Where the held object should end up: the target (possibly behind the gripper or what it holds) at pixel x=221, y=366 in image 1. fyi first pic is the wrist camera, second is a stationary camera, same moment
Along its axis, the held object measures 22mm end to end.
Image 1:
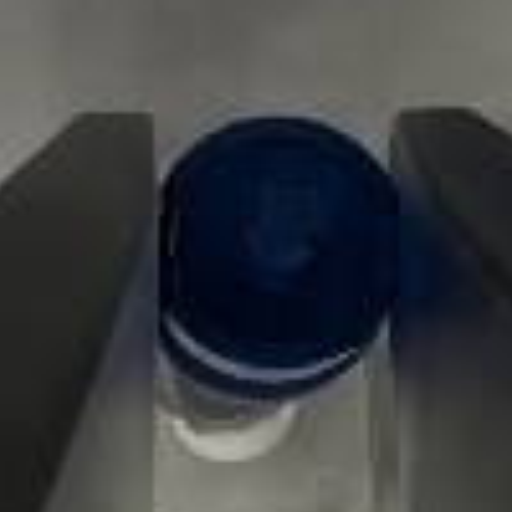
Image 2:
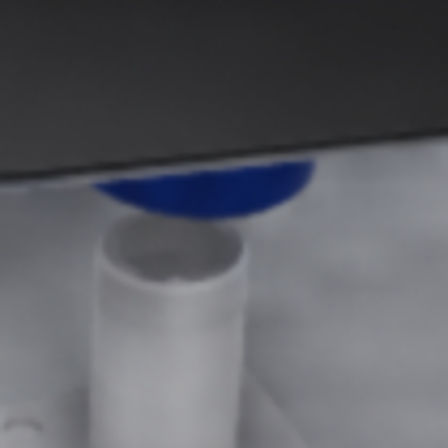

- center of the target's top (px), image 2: [172, 245]

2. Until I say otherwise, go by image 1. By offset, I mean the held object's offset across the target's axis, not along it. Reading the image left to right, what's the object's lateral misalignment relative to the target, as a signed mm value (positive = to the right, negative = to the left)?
+2.4 mm

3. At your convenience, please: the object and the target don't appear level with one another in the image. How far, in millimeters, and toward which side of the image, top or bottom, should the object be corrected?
Toward the bottom, 4.3 mm

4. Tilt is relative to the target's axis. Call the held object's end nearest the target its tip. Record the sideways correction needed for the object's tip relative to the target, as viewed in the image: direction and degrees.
Right, 5°

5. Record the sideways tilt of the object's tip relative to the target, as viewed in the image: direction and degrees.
Left, 5°
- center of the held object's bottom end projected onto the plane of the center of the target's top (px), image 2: [183, 197]
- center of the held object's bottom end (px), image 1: [261, 283]
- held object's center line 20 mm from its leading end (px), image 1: [286, 221]
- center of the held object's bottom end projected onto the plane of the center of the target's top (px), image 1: [262, 292]

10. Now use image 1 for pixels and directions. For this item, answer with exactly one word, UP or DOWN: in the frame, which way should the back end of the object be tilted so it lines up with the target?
UP

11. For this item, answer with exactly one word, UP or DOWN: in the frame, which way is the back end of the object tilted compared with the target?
DOWN
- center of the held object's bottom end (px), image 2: [185, 154]
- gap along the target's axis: 2.8 mm
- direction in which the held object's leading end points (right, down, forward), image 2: [-0.06, 0.78, 0.62]
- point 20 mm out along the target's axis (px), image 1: [205, 308]

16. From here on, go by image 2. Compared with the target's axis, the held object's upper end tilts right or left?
right

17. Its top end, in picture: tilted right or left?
right
